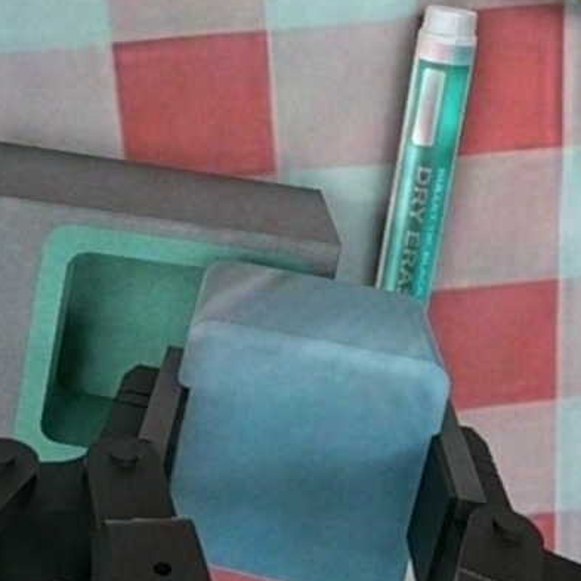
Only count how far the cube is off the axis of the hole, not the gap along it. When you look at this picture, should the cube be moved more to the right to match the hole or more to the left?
left
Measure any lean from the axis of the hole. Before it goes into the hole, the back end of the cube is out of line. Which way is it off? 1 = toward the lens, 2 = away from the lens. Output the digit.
1
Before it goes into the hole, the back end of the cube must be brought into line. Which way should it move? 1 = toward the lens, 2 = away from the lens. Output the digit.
2
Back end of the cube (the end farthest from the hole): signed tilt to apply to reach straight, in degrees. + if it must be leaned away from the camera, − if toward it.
4°
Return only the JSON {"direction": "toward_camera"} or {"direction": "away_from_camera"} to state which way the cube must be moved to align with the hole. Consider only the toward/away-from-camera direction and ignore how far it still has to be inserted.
{"direction": "toward_camera"}
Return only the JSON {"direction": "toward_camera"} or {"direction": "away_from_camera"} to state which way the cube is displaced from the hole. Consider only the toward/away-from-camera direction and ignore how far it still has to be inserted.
{"direction": "away_from_camera"}
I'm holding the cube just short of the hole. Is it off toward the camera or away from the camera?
It's off away from the camera.
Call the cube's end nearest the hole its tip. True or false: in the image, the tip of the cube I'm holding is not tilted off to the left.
True
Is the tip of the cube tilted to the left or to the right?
The tip is tilted to the right.
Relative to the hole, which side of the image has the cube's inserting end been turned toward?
Right
